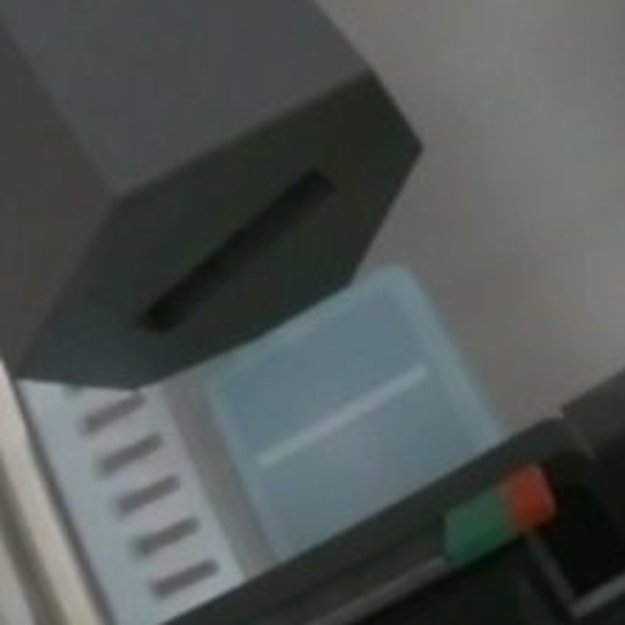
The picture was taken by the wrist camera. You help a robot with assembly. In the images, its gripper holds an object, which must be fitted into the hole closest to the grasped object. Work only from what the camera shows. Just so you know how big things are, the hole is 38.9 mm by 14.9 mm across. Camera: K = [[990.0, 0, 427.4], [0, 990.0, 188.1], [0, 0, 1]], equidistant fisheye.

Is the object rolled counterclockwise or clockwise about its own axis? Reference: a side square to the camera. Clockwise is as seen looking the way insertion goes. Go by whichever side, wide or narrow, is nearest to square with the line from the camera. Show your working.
Across its leading end, its midline runs from [211, 383] to [406, 270]
Square to the camera, that would run from [204, 377] to [410, 279]
So it's rolled about 11° counterclockwise
Final answer: counterclockwise
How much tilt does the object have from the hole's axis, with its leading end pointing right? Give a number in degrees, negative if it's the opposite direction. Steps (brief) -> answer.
Leading end at [307, 328]
20 mm back along its center line: [361, 438]
If it were straight, that would be at [385, 429]
The difference has a component of 24.3 px left
At about 6.62 px/mm, that's 24.3 / 6.62 = 3.7 mm
Its back end leans asin(3.7 / 20) = 11° that way, so its leading end points right
Final answer: 11
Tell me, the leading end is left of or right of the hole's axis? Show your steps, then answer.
Leading end at [307, 328], hole at [234, 256]
Gap along the axis ≈ 17.0 mm
Pushed straight in, it lands at [246, 246]
Its miss has a component of 14.9 px right
Scale that way ≈ 6.15 px/mm
Offset = 14.9 / 6.15 = 2.4 mm
Final answer: right
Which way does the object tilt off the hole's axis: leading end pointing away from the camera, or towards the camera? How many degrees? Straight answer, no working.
10° away
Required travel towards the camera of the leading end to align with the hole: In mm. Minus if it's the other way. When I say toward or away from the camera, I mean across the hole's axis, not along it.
-0.2
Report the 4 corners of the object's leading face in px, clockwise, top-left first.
[192, 372], [394, 254], [418, 285], [230, 393]
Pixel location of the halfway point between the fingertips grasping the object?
[444, 586]
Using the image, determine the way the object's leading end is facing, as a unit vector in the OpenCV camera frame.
[-0.45, -0.76, 0.48]
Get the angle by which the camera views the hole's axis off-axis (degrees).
69
